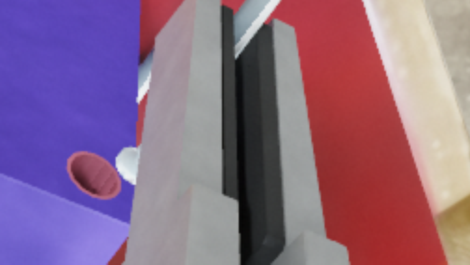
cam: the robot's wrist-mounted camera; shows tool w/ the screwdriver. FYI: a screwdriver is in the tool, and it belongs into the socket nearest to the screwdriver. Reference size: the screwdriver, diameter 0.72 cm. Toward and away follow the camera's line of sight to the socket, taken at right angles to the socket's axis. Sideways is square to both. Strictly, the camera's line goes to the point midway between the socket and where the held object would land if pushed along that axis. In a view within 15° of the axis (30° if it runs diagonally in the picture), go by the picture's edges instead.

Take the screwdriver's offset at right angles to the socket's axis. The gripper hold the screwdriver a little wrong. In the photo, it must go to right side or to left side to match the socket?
Left side

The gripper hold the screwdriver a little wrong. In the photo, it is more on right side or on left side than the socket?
Right side

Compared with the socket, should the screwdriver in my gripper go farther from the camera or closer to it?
It should go farther from the camera.

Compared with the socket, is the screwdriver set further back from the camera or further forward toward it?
Further forward
